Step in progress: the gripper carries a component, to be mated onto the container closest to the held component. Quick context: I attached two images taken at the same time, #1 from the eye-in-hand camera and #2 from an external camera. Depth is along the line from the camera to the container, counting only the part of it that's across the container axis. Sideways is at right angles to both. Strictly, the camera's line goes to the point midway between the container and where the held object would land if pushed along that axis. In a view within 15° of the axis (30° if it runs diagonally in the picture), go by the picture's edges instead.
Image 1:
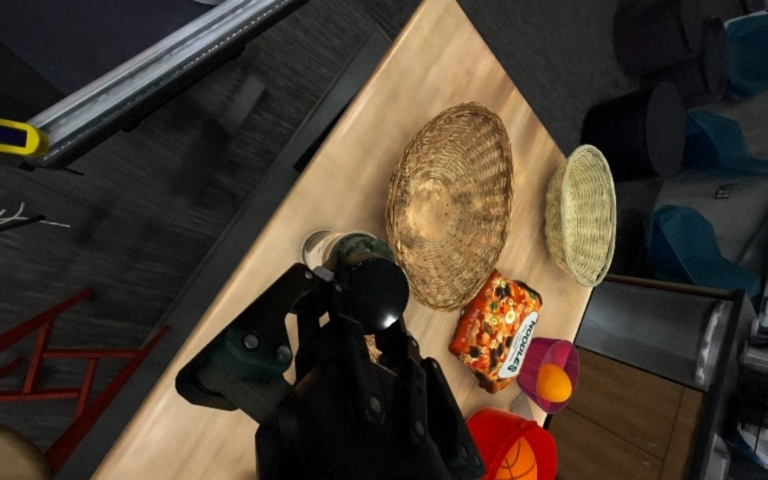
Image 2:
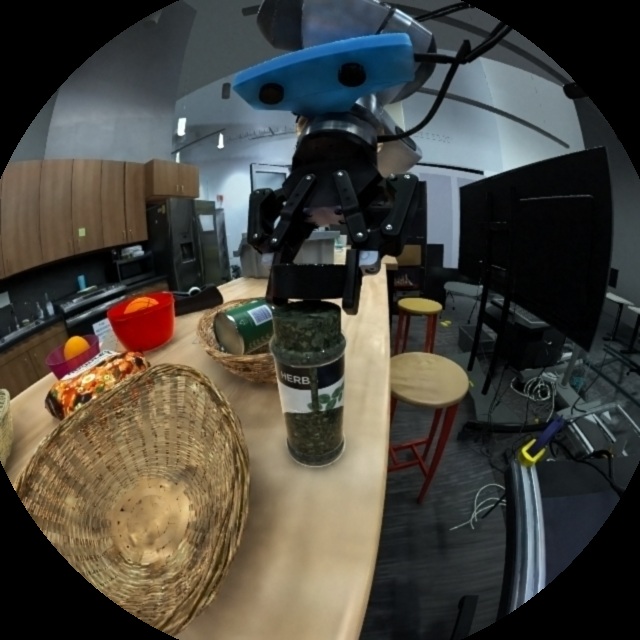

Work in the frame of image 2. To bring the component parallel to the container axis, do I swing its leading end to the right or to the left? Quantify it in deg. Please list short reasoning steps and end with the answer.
Leading end at [310, 294]
10 mm back along its center line: [310, 279]
If it were straight, that would be at [309, 279]
The difference has a component of 0.9 px to the right
At about 1.57 px/mm, that's 0.9 / 1.57 = 0.6 mm
Its rear end leans asin(0.6 / 10) = 3° that way, so its leading end points to the left
Answer: Right, 3 degrees
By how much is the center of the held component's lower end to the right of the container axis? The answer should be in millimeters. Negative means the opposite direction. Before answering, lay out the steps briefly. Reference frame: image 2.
Leading end at [310, 294], container at [306, 309]
Gap along the axis ≈ 5.4 mm
Pushed straight on, it lands at [311, 302]
Its miss has a component of 5.1 px to the right
Scale that way ≈ 1.61 px/mm
Offset = 5.1 / 1.61 = 3.2 mm
Answer: +3.2
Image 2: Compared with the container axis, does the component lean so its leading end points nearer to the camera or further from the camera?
Nearer
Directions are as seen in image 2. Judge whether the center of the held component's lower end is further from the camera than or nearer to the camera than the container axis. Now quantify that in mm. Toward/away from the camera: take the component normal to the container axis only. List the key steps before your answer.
Image 2: leading end at [310, 294], container at [306, 309]
Image 1: leading end at [364, 287], container at [369, 267]
Let g be the gap along the axis, d the offset away from image 2's camera, and s the offset to the right in image 2
s ≈ 3.2 mm
In image 2 it looks 9.5 mm out along the axis: 0.95 g + 0.31 d = 9.5
In image 1 it looks 14.3 mm across the axis (down is positive): 1.0 d + 0.07 s = 14.3
Solving: g = 5.4 mm, d = 14.1 mm
Answer: Further, 14.1 mm
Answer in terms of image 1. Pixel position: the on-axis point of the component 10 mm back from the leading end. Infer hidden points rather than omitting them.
[368, 292]
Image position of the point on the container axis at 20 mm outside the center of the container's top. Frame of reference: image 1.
[383, 271]
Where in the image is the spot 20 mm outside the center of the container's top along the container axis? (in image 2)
[304, 276]
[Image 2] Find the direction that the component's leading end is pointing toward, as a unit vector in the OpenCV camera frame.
[-0.01, 0.98, 0.22]
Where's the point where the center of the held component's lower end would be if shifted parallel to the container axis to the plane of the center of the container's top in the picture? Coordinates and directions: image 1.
[360, 286]
